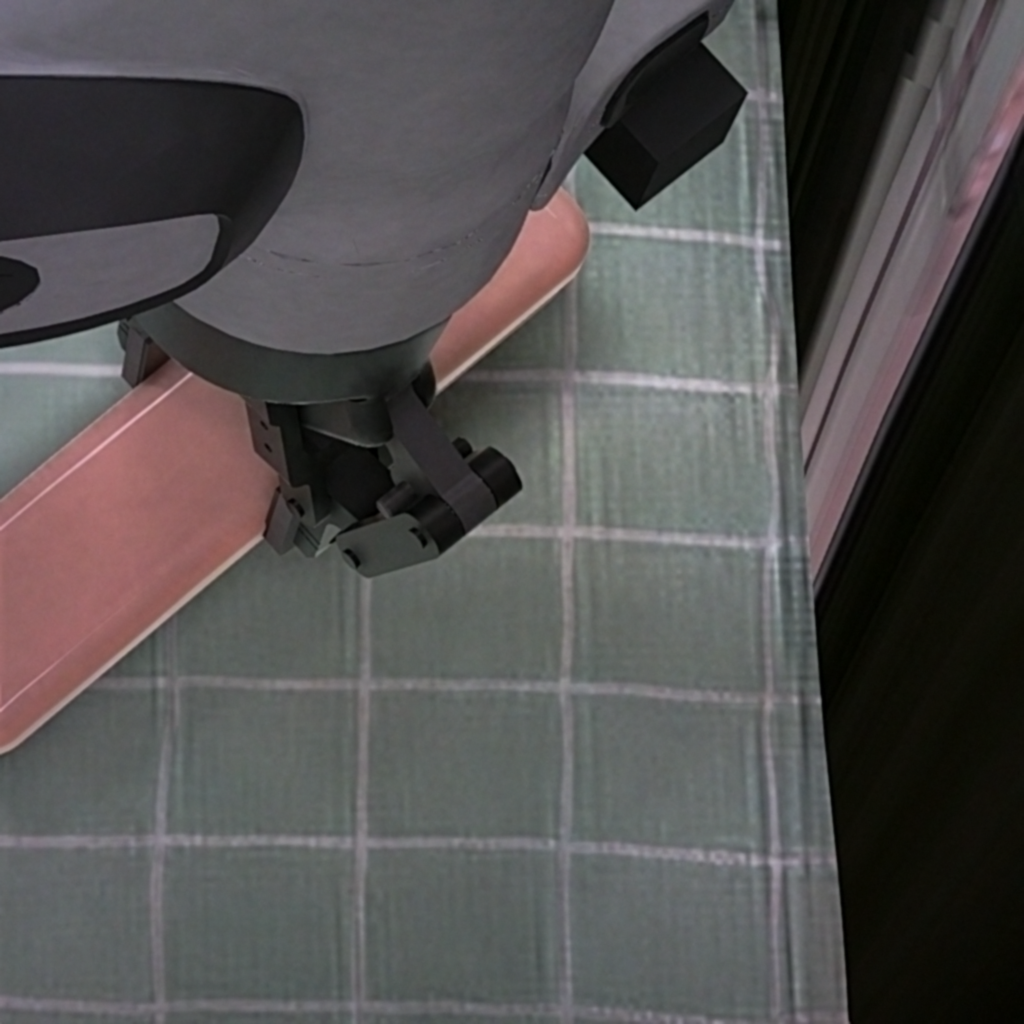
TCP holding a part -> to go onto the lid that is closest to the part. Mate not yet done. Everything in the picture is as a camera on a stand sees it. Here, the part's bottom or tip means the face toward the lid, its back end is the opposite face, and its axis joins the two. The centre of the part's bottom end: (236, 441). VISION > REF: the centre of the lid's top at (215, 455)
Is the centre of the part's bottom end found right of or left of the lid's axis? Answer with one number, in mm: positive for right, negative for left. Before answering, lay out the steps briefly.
Bottom at (236, 441), lid at (215, 455)
Gap along the axis ≈ 13.1 mm
Pushed straight on, it lands at (238, 457)
Its miss has a component of 22.5 px right
Scale that way ≈ 4.18 px/mm
Offset = 22.5 / 4.18 = 5.4 mm
Final answer: 5.4
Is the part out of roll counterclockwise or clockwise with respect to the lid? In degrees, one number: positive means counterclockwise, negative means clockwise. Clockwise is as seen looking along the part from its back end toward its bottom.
0
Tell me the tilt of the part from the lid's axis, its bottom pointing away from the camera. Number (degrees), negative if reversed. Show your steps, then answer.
Bottom at (236, 441)
20 mm back along its center line: (234, 420)
If it were straight, that would be at (234, 414)
The difference has a component of 5.4 px toward the camera
At about 4.1 px/mm, that's 5.4 / 4.1 = 1.3 mm
Its back end leans asin(1.3 / 20) = 4° that way, so its bottom points away from the camera
Final answer: 4
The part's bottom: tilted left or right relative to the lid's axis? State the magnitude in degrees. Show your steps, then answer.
Bottom at (236, 441)
20 mm back along its center line: (234, 420)
If it were straight, that would be at (234, 414)
The difference has a component of 0.8 px left
At about 4.32 px/mm, that's 0.8 / 4.32 = 0.2 mm
Its back end leans asin(0.2 / 20) = 1° that way, so its bottom points right
Final answer: 1 degree right
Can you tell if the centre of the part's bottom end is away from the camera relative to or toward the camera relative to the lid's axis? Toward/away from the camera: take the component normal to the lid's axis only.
toward
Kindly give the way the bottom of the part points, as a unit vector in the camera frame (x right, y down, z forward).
[-0.04, 0.22, 0.97]
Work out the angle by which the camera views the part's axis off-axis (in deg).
14
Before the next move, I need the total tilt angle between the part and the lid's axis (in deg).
4
